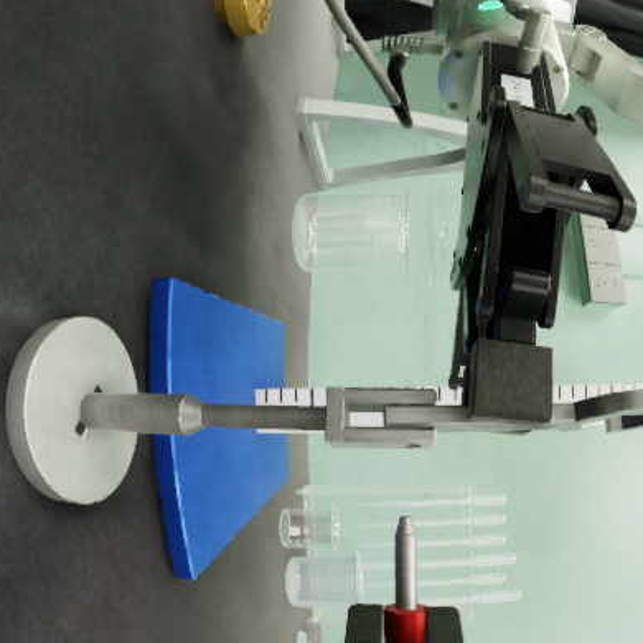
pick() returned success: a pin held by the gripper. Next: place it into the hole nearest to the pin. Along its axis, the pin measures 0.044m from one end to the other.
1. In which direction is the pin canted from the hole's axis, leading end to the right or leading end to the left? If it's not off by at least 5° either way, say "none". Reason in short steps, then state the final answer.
Leading end at (405, 516)
20 mm back along its center line: (405, 600)
If it were straight, that would be at (406, 600)
The difference has a component of 0.7 px to the left
At about 4.39 px/mm, that's 0.7 / 4.39 = 0.2 mm
Its tail end leans asin(0.2 / 20) = 1° that way, so its leading end points to the right
So: none
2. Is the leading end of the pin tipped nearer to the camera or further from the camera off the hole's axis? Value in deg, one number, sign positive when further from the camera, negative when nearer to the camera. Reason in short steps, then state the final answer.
If it were straight, the pin would be seen about 92° from end-on
It's seen about 93° from end-on
Its tail end leans 93 - 92 = 1° further from the camera, so its leading end points nearer to the camera
So: -1
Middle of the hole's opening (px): (406, 445)
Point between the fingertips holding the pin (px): (403, 629)
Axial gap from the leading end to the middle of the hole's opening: 16.9 mm
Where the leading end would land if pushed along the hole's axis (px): (405, 443)
